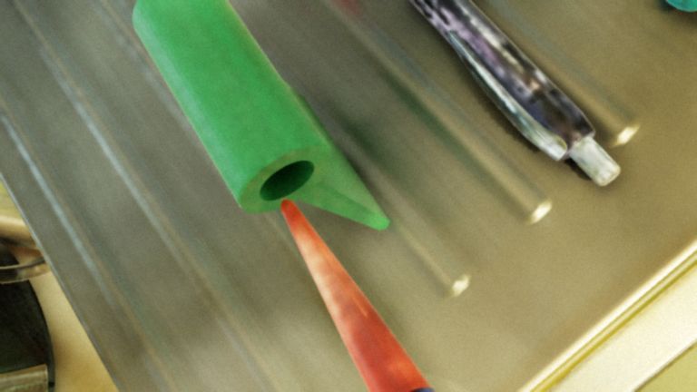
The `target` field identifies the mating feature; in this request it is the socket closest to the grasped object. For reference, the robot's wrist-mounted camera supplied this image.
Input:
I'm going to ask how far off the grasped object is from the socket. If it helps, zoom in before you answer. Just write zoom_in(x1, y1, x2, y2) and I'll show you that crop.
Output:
zoom_in(180, 100, 380, 300)
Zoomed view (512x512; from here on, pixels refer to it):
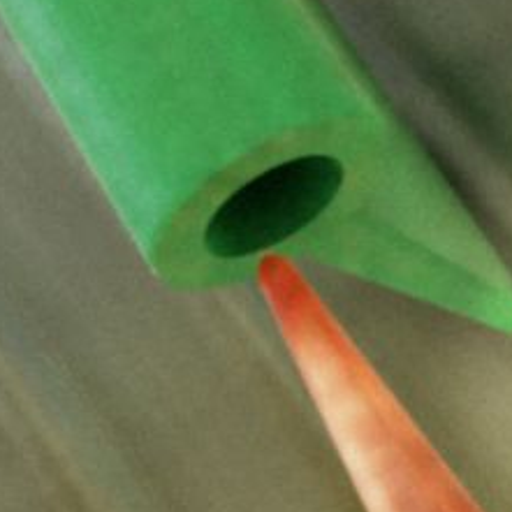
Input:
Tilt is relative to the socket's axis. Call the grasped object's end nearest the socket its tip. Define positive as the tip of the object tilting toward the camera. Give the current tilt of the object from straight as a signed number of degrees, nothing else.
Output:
-22
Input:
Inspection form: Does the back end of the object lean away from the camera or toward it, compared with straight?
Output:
The back end leans 22° toward the camera.
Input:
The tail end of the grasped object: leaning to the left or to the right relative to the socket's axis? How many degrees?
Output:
0°
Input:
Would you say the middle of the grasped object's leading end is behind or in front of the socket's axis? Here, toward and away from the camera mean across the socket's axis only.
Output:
Behind
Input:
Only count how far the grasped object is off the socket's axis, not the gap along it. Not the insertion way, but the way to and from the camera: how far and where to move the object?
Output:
2 mm closer to the camera
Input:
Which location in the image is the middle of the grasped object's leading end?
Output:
[259, 248]
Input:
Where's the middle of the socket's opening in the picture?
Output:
[274, 207]
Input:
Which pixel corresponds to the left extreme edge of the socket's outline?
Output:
[206, 250]
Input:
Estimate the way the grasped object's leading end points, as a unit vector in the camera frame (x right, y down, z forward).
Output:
[-0.44, -0.59, 0.68]
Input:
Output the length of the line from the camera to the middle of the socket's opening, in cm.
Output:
12.2 cm
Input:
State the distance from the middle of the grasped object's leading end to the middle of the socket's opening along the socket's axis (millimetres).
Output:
1 mm
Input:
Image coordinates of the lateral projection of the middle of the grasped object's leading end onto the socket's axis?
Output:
[284, 221]
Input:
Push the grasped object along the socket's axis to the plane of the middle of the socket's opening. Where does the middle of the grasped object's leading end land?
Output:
[250, 233]
